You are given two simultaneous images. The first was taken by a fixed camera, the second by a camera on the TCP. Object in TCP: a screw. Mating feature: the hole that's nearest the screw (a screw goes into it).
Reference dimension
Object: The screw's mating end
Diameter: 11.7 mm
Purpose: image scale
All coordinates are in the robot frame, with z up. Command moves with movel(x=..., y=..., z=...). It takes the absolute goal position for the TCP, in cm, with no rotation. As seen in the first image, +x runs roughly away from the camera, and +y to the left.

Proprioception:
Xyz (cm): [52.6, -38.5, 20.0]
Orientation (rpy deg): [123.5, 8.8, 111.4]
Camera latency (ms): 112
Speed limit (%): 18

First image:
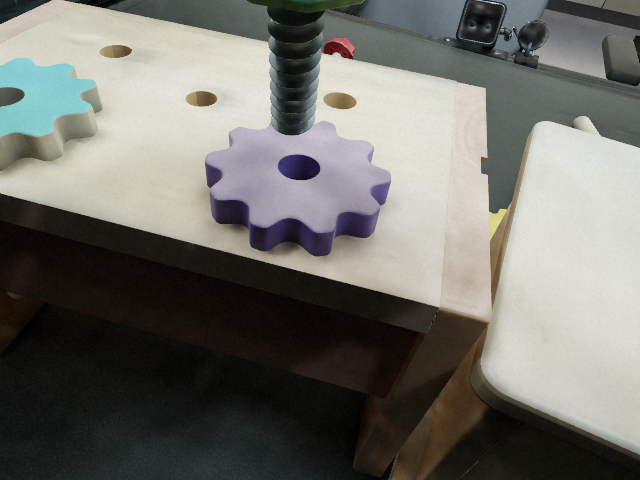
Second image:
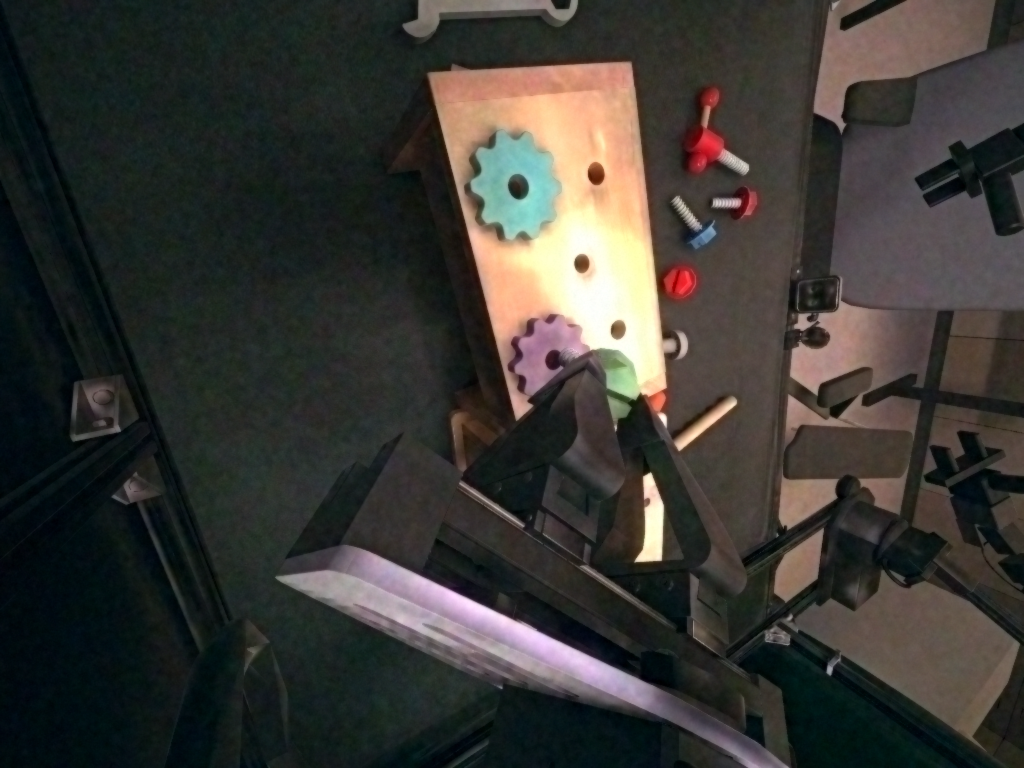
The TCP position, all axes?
[52.6, -38.5, 20.0]

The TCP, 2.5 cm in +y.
movel(x=52.6, y=-36.0, z=20.0)
